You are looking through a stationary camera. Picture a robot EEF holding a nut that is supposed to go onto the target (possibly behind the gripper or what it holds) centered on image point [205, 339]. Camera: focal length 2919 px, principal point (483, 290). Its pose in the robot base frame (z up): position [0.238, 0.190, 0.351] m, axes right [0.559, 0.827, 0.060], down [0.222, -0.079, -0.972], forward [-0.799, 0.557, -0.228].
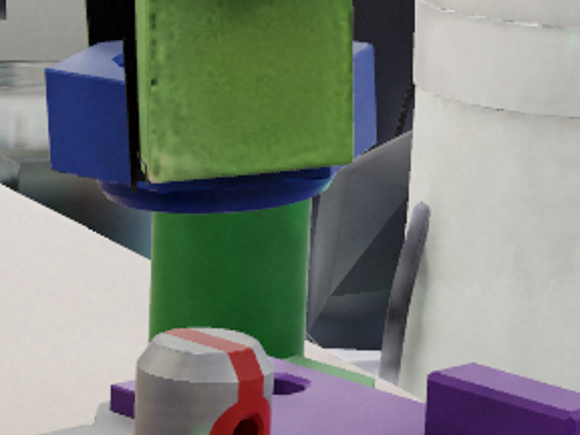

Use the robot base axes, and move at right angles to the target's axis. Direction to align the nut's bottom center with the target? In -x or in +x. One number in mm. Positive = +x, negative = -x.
8
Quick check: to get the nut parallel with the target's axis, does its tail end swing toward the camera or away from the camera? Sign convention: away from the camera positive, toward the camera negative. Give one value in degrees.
1
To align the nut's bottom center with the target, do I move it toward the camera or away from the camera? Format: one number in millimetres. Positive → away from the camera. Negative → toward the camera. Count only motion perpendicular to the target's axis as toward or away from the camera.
-9
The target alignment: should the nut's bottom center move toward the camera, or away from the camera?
toward
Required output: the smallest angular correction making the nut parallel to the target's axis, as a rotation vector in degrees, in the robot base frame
[-5, 2, 0]
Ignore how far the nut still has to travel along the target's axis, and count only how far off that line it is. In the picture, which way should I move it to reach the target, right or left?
left
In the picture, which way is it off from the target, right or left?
right
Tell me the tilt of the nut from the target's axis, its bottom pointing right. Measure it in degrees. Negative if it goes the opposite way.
5
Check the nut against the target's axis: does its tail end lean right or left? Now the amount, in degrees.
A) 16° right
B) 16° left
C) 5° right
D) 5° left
D
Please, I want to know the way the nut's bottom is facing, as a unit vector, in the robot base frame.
[0.03, 0.08, -1.00]
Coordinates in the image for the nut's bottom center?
(217, 189)
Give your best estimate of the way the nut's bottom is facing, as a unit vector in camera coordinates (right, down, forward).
[0.03, 0.97, 0.25]
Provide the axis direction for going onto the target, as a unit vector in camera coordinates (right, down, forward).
[-0.06, 0.97, 0.23]
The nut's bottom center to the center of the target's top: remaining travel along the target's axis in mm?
16 mm
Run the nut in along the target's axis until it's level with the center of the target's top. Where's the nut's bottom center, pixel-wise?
(212, 320)
